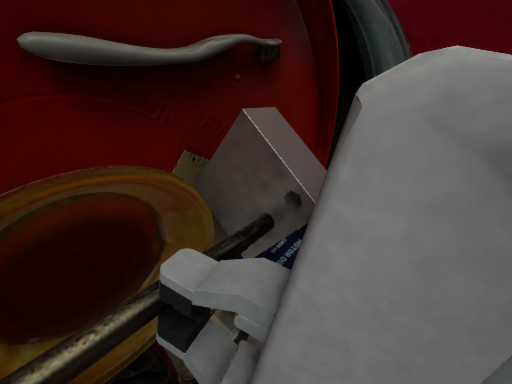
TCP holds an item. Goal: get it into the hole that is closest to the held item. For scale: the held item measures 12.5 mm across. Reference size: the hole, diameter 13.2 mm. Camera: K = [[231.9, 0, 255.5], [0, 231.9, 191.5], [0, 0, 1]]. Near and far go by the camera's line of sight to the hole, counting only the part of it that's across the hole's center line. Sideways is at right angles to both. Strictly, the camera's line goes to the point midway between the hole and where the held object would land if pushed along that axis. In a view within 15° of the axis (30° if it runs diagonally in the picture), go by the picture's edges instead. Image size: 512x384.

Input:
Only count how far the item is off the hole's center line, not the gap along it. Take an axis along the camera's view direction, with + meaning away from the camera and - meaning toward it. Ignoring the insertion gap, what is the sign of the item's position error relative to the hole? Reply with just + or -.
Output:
-
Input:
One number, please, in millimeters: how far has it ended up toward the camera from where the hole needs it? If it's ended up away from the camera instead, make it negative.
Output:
+3.9 mm
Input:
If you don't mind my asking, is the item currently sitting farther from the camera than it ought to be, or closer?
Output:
closer
